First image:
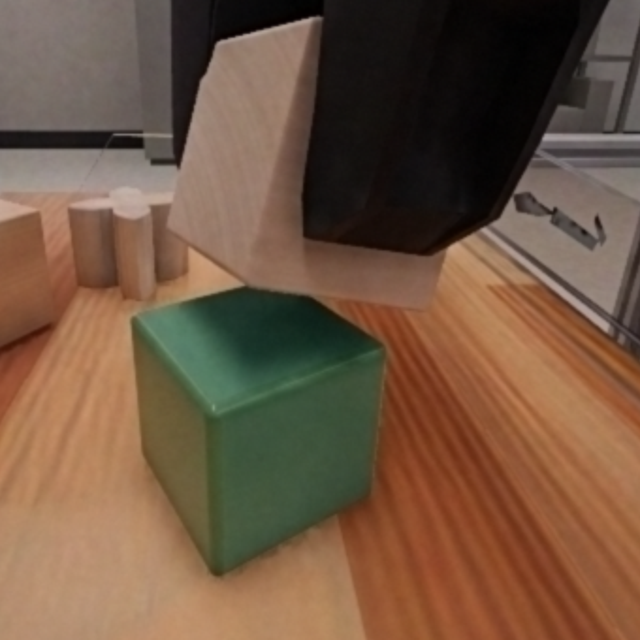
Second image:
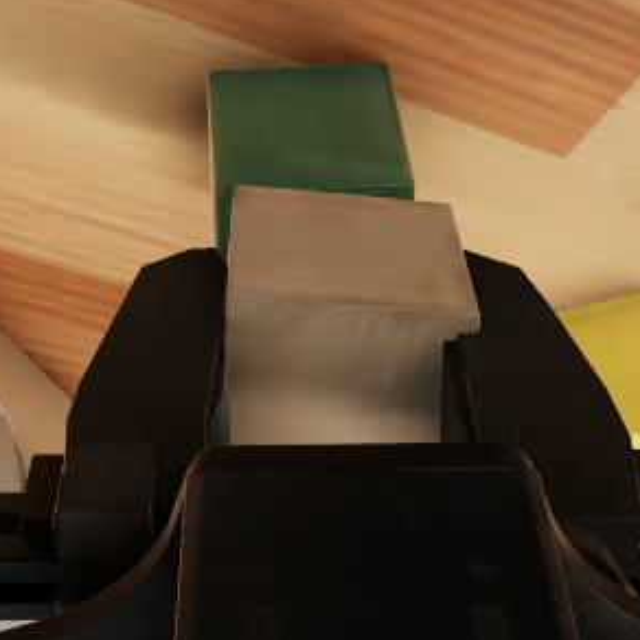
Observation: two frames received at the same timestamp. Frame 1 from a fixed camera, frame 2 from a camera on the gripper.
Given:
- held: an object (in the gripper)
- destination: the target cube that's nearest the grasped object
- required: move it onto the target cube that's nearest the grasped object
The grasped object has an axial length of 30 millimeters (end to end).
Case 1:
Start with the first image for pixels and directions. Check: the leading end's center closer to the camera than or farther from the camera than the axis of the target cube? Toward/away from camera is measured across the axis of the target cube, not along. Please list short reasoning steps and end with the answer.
The first image: leading end at (287, 270), target cube at (252, 327)
The second image: leading end at (330, 282), target cube at (313, 260)
Let g be the gap along the axis, d the offset away from the first image's camera, and s the offset to the right in the first image
s ≈ 4.9 mm
In the first image it looks 8.3 mm out along the axis: 0.87 g + 0.5 d - 0.02 s = 8.3
In the second image it looks 3.4 mm out along the axis: 0.75 g - 0.42 d - 0.51 s = 3.4
Solving: g = 8.7 mm, d = 1.6 mm
Final answer: Farther
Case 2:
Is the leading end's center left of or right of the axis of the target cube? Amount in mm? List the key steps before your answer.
Leading end at (287, 270), target cube at (252, 327)
Gap along the axis ≈ 8.8 mm
Pushed straight on, it lands at (285, 323)
Its miss has a component of 32.7 px right
Scale that way ≈ 6.62 px/mm
Offset = 32.7 / 6.62 = 4.9 mm
Final answer: Right, 4.9 mm
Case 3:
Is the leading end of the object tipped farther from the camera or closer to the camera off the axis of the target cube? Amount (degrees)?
Closer, 14°
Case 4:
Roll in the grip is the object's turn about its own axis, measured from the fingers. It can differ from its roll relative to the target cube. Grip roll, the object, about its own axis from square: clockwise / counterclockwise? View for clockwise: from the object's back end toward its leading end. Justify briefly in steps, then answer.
Across its leading end, its midline runs from (196, 255) to (363, 283)
Square in the fingers, that would run from (201, 258) to (356, 279)
So it's rolled about 7° clockwise
Final answer: Clockwise
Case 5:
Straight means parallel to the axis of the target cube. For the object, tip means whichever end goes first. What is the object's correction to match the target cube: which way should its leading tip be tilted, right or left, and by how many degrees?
Right, 14 degrees
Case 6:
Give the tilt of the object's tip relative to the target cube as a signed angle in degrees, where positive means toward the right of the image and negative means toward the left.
-14°
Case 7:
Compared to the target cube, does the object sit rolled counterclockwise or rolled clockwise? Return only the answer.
Clockwise
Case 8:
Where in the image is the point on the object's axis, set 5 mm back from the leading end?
(296, 237)
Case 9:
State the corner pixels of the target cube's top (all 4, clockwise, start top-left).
(126, 311), (281, 273), (392, 345), (208, 413)
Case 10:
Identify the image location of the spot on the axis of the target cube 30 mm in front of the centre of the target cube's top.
(254, 124)
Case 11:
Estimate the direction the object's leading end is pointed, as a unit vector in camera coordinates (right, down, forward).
[-0.25, 0.96, 0.12]
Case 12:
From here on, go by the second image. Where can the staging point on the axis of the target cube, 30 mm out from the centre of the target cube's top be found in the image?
(335, 429)
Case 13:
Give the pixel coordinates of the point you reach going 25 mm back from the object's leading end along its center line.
(338, 383)
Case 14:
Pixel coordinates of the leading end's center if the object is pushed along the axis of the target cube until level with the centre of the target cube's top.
(324, 237)
